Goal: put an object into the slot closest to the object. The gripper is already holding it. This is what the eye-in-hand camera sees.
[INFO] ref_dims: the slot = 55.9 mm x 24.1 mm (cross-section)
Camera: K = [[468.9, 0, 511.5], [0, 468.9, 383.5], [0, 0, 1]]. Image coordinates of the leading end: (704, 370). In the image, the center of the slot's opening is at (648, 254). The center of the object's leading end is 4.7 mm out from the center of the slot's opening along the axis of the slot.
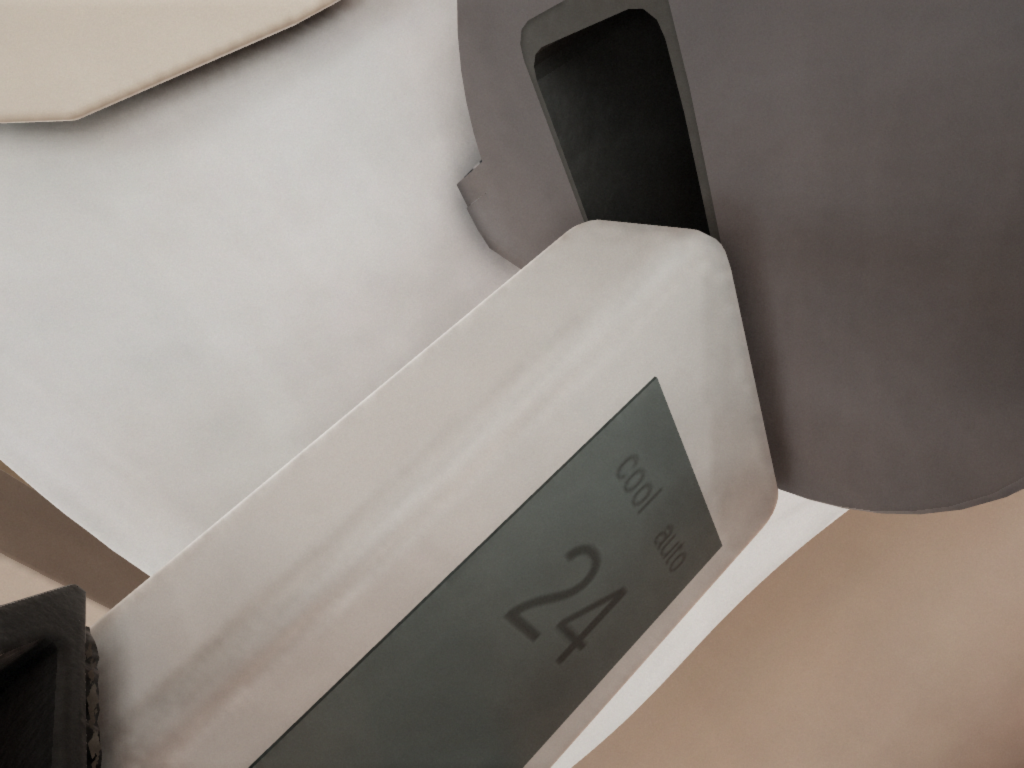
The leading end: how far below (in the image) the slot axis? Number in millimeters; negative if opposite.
17.3

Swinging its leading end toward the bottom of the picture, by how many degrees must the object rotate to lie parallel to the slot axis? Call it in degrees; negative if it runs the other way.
4

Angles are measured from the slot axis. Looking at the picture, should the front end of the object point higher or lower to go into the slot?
lower

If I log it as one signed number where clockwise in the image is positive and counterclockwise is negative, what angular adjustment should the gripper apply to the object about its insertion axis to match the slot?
-2°

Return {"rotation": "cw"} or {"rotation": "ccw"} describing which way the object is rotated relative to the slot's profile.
{"rotation": "cw"}

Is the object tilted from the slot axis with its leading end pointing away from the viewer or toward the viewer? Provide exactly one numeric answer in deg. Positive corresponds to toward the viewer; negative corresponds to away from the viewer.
-1
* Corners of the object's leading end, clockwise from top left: (602, 213), (734, 224), (787, 497), (689, 444)
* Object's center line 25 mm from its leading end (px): (574, 498)
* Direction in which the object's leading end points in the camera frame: [0.73, -0.65, 0.19]
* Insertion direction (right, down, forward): [0.79, -0.60, 0.17]
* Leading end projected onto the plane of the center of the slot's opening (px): (728, 349)
